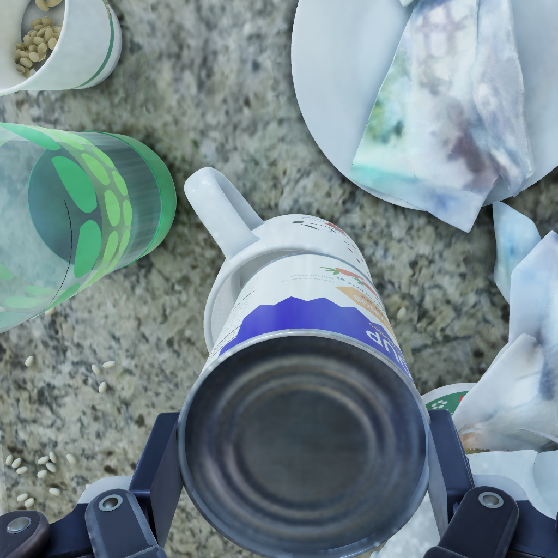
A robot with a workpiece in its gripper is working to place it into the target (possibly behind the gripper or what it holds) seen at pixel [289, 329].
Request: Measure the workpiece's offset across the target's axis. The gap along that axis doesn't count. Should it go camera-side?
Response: No.
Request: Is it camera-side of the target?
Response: Yes.
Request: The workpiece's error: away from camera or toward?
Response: Toward the camera.
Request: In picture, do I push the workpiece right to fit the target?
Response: No
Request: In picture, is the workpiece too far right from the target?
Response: Yes
